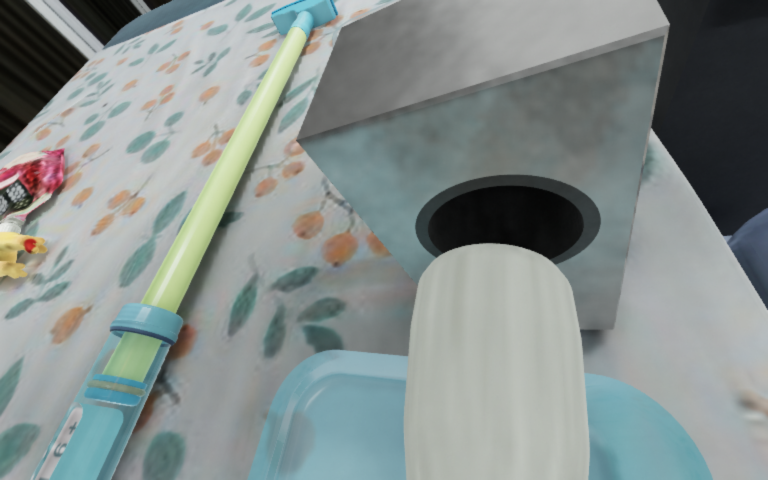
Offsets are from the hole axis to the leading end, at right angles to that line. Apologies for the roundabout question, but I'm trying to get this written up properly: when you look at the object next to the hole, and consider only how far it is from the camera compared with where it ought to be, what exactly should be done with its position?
Move it closer to the camera

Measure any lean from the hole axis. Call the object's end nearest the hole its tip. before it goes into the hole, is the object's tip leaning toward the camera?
no

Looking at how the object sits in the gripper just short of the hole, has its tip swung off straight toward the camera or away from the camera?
Its tip has swung 3° away from the camera.

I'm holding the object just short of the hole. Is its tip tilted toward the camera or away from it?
Away from the camera.

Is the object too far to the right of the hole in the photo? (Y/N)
N

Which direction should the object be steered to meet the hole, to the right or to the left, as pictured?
It should be steered to the right.
